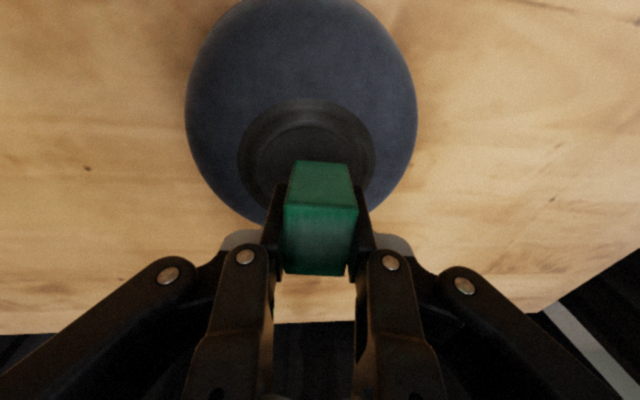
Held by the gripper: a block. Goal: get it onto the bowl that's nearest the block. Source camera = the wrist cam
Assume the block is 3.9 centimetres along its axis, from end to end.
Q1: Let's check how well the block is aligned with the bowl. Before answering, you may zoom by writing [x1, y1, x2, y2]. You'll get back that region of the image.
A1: [200, 80, 410, 290]
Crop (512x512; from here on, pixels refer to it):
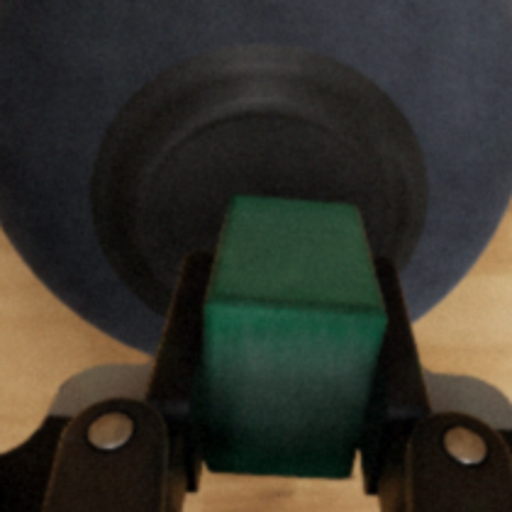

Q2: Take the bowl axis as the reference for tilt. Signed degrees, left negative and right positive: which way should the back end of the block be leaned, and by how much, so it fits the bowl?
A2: +4°

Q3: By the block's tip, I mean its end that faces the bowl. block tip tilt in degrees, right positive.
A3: 4

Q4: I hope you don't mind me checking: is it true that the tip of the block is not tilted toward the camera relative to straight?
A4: Yes

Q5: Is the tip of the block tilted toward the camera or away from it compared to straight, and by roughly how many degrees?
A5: Away from the camera, 6°

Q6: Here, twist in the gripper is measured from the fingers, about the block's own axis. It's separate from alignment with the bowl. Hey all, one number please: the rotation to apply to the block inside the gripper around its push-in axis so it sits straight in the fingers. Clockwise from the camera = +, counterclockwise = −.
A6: -2°

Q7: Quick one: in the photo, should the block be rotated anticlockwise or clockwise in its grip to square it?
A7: It should be rotated anticlockwise in its grip.

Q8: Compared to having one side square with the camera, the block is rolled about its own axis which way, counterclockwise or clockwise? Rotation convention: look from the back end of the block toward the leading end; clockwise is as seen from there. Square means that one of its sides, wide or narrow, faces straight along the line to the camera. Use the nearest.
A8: Clockwise

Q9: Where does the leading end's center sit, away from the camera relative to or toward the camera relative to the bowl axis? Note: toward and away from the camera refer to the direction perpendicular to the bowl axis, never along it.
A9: Away

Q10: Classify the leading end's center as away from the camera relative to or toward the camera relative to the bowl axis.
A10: Away
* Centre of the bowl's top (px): (264, 228)
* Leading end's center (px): (287, 274)
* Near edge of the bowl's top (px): (248, 83)
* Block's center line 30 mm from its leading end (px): (286, 366)
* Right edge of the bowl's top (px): (403, 214)
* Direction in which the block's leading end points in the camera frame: [-0.01, -0.54, 0.84]
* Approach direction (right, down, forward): [-0.08, -0.62, 0.78]
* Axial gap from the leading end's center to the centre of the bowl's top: 16.3 mm
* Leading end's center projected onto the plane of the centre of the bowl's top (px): (282, 234)
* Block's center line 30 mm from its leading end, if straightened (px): (300, 378)
